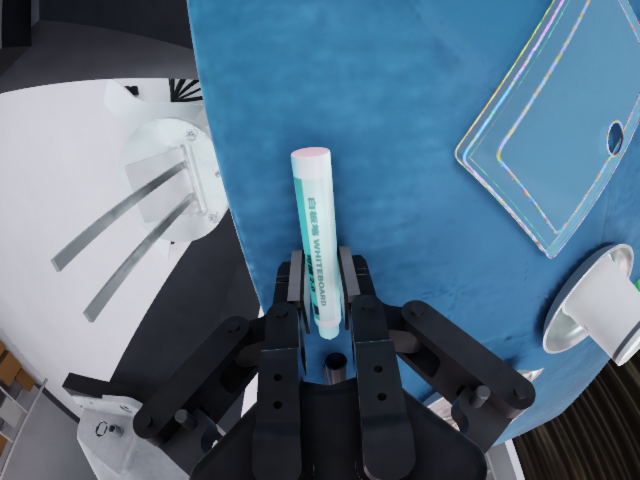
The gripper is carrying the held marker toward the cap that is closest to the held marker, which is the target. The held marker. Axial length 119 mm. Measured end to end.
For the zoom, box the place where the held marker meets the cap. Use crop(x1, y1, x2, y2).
crop(250, 270, 360, 380)
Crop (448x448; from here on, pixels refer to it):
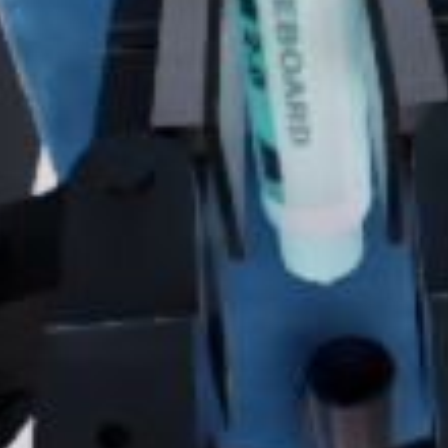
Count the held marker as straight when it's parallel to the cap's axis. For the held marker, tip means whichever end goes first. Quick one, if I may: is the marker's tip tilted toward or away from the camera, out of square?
Away
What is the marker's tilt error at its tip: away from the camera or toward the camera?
The tip is off by 3° away from the camera.
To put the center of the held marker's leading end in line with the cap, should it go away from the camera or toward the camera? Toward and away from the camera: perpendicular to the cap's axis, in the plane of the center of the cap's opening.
away
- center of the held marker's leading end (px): [325, 278]
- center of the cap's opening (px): [350, 370]
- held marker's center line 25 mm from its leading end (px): [314, 176]
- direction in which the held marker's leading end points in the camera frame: [0.09, 0.83, 0.54]
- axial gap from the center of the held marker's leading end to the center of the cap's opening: 29 mm
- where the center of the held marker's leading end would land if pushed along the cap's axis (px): [337, 382]
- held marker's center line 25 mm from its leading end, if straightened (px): [313, 169]
